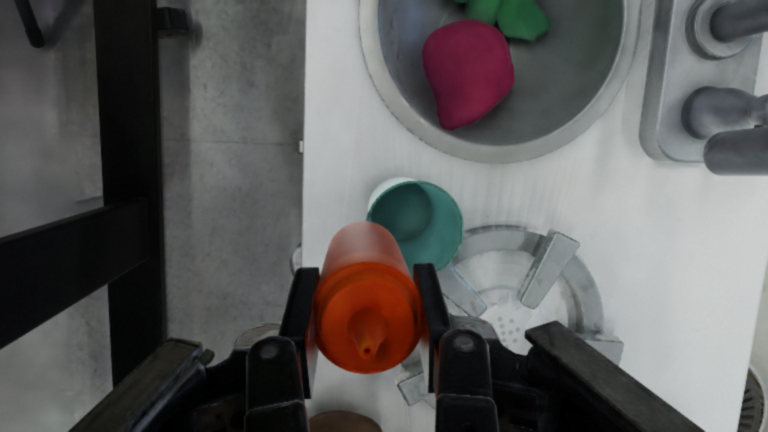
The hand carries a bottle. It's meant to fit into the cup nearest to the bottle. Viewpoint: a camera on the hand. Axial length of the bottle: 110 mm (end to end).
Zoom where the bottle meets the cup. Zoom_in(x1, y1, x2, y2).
zoom_in(130, 52, 510, 432)
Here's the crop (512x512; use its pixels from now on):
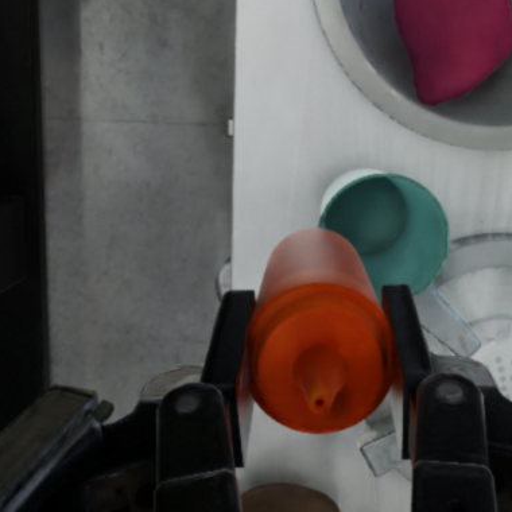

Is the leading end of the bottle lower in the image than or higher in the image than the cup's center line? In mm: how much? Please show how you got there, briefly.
Leading end at (314, 275), cup at (383, 240)
Gap along the axis ≈ 1.9 mm
Pushed straight in, it lands at (314, 273)
Its miss has a component of 32.0 px down in the image
Scale that way ≈ 2.79 px/mm
Offset = 32.0 / 2.79 = 11.5 mm
So: Lower, 11.5 mm

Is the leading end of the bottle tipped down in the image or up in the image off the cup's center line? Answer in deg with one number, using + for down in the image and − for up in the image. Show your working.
Leading end at (314, 275)
50 mm back along its center line: (317, 316)
If it were straight, that would be at (319, 320)
The difference has a component of 3.9 px up in the image
At about 3.53 px/mm, that's 3.9 / 3.53 = 1.1 mm
Its rear end leans asin(1.1 / 50) = 1° that way, so its leading end points down in the image
So: 1

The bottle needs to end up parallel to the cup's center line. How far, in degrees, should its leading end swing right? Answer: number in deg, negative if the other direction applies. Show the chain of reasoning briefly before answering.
Leading end at (314, 275)
50 mm back along its center line: (317, 316)
If it were straight, that would be at (319, 320)
The difference has a component of 2.5 px left
At about 3.67 px/mm, that's 2.5 / 3.67 = 0.7 mm
Its rear end leans asin(0.7 / 50) = 1° that way, so its leading end points right
So: -1

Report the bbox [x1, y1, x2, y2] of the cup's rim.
[320, 176, 446, 302]

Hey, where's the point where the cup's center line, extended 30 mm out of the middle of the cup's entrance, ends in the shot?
(396, 259)

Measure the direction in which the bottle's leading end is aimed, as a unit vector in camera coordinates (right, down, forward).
[-0.06, -0.14, 0.99]

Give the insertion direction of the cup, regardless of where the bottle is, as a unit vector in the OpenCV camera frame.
[-0.07, -0.16, 0.98]

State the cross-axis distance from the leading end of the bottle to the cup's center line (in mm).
26.9 mm
